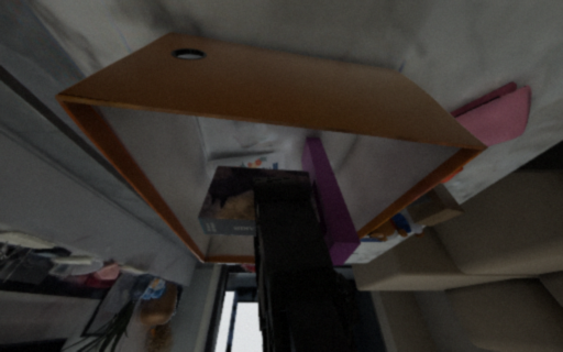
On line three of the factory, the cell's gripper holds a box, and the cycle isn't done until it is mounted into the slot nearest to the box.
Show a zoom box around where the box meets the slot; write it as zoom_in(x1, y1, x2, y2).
zoom_in(180, 100, 370, 290)
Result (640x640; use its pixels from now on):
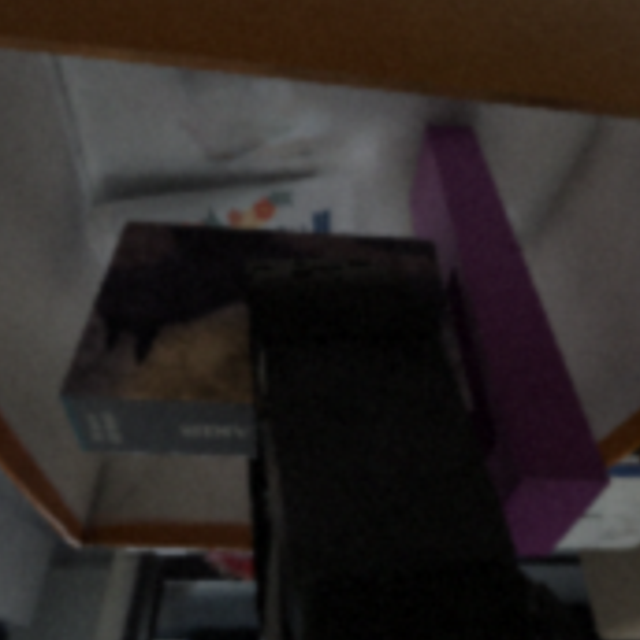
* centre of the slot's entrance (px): (460, 368)
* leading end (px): (441, 340)
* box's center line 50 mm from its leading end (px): (251, 332)
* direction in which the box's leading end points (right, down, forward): [0.99, 0.06, 0.10]
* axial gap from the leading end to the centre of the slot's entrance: 6.4 mm
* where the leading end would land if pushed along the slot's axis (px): (465, 341)
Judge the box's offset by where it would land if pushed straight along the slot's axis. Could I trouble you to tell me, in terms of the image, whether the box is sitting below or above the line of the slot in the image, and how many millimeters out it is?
Above, 7.2 mm
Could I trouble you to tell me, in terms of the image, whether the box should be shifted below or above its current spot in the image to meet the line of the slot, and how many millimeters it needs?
Below, 7.2 mm
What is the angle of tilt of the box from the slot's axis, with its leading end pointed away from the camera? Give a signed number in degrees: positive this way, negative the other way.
1
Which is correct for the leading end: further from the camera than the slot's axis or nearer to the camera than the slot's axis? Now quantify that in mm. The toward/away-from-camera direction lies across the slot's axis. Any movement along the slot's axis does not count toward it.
Hard to tell from this view: somewhere between 6.0 mm nearer and 8.0 mm further. A closer look or another angle would help.
